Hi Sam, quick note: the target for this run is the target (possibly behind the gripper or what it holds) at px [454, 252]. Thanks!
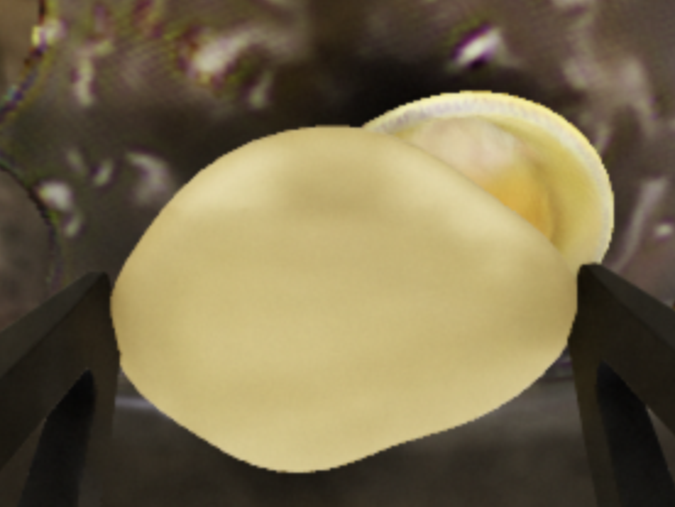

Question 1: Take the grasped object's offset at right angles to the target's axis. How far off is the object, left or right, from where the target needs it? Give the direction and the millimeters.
17.7 mm left
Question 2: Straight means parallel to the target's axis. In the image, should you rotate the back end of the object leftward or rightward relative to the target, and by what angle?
Rightward, 5°
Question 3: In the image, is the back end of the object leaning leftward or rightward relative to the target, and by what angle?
Leftward, 5°
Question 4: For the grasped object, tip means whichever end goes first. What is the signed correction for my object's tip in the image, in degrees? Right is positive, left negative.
-5°
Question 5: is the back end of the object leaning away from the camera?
yes
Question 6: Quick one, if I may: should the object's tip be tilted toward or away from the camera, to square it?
Away
